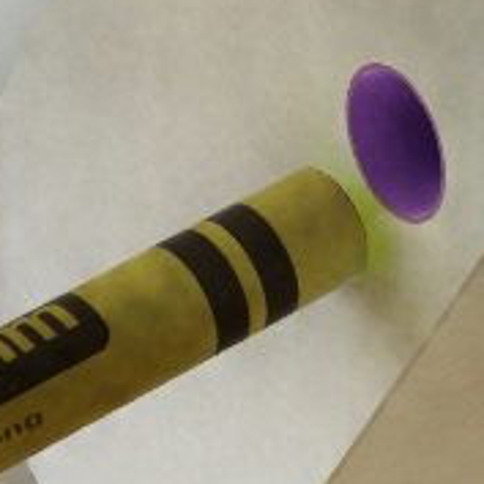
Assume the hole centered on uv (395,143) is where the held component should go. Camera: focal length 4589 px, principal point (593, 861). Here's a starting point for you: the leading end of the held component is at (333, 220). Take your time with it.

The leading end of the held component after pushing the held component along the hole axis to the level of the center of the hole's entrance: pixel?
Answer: (344, 216)

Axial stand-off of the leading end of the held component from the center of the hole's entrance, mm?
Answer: 0.9 mm

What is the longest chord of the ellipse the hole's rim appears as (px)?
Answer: 154

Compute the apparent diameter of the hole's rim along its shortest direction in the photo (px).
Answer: 80

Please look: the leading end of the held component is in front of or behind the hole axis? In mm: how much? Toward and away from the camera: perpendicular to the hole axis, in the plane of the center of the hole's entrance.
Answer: 9.1 mm behind

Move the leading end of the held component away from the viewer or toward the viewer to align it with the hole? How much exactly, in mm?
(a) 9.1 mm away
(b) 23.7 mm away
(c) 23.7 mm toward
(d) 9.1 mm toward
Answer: d

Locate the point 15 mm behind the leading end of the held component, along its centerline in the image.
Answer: (151, 318)

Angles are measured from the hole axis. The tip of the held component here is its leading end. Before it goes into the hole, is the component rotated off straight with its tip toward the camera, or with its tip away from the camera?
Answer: It's rotated with its tip toward the camera.

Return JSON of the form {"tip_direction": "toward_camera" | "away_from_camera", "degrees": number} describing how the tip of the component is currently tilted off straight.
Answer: {"tip_direction": "toward_camera", "degrees": 3}

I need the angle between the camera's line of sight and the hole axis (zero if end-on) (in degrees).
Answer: 58

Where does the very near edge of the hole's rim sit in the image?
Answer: (433, 129)

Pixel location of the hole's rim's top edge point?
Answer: (368, 71)

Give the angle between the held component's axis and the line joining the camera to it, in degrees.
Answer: 62

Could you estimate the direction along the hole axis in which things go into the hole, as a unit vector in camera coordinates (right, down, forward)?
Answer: [0.78, -0.37, 0.51]

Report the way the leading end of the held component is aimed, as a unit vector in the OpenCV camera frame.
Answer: [0.76, -0.48, 0.44]

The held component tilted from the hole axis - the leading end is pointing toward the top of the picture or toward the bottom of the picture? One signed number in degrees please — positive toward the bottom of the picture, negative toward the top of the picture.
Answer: -7
